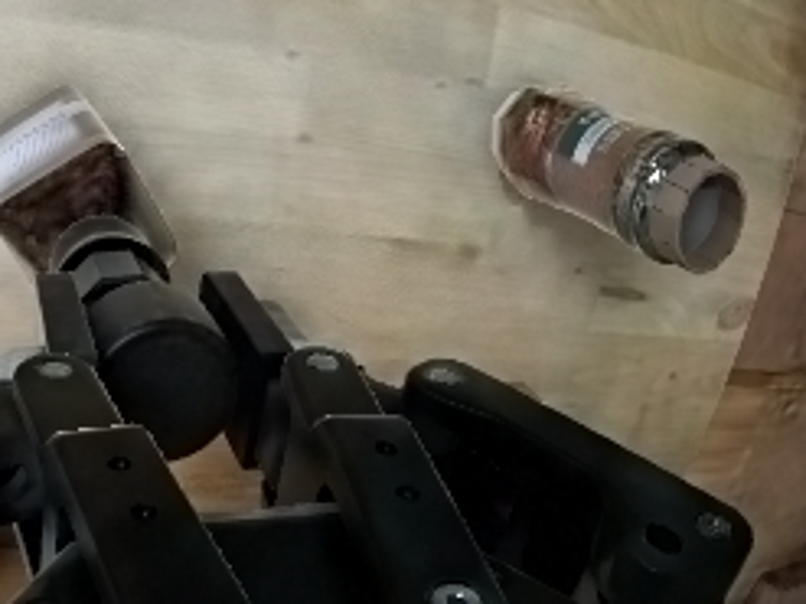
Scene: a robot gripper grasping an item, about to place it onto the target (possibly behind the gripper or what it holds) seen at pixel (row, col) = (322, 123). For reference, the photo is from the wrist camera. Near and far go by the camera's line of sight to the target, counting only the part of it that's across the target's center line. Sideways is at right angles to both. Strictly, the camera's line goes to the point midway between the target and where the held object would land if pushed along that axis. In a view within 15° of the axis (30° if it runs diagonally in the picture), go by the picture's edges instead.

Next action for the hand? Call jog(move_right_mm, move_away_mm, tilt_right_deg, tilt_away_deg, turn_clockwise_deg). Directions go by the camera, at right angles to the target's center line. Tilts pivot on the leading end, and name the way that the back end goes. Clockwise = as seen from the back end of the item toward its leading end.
jog(-1.8, 3.5, 0, 0, 0)
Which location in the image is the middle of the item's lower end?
(144, 348)
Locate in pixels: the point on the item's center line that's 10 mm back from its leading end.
(155, 374)
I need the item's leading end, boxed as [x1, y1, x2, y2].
[73, 280, 214, 412]
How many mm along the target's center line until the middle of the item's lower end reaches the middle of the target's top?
20 mm
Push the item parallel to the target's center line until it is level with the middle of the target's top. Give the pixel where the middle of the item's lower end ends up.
(125, 305)
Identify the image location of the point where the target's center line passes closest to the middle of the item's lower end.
(141, 367)
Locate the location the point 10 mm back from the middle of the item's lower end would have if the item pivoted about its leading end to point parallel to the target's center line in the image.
(155, 374)
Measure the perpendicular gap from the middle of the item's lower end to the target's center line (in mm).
4 mm
